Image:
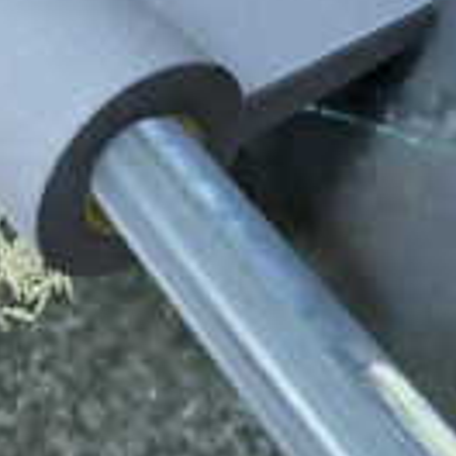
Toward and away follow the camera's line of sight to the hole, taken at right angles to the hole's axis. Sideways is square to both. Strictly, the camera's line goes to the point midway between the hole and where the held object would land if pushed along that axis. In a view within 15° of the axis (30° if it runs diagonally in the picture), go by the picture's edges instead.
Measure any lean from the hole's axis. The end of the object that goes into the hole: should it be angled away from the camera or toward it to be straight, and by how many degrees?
Toward the camera, 9°

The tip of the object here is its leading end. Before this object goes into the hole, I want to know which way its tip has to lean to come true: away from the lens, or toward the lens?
Toward the lens

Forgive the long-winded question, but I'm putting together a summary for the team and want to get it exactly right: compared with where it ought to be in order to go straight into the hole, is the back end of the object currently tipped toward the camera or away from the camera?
Toward

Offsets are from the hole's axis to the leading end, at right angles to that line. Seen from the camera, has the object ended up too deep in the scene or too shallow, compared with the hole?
Too shallow

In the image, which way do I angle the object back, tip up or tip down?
Tip down

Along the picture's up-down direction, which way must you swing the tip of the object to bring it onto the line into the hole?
Downward

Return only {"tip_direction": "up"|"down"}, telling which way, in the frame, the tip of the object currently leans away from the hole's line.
{"tip_direction": "up"}
